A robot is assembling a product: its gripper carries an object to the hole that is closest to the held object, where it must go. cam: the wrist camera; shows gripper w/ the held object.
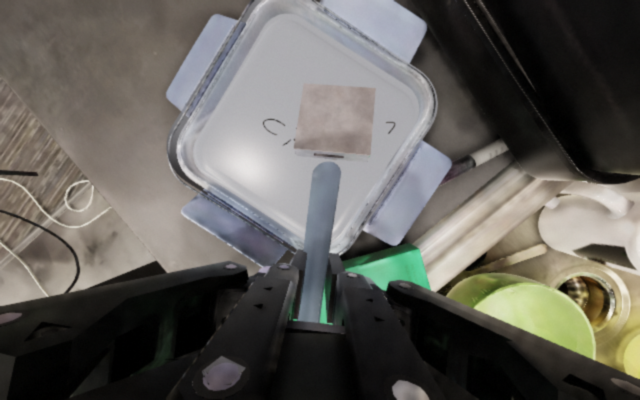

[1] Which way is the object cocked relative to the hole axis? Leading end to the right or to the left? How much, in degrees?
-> 0°
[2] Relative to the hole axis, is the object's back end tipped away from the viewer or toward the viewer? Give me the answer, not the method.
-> toward
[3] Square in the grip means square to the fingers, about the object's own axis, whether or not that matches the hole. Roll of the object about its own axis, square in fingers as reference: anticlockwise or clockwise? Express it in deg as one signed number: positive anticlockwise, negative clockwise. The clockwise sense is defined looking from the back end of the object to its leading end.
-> 19
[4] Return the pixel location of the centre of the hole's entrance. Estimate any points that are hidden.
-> (328, 155)
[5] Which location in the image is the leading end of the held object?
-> (327, 162)
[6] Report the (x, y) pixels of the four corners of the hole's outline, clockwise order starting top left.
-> (313, 153), (343, 155), (343, 158), (314, 155)
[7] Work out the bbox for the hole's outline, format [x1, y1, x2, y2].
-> [313, 153, 343, 158]
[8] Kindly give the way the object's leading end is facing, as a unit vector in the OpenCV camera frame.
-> [0.11, -0.95, 0.29]
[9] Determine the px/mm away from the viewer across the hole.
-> 0.6
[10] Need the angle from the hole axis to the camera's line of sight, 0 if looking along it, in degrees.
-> 67°
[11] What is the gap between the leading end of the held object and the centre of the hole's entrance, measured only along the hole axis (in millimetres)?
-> 4.2 mm
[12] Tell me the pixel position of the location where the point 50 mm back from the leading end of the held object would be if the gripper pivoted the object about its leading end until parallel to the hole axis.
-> (318, 240)
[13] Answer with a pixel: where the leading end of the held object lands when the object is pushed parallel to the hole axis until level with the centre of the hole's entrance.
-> (328, 156)
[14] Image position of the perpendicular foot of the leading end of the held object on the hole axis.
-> (327, 161)
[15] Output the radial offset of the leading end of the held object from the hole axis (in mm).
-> 0.4 mm
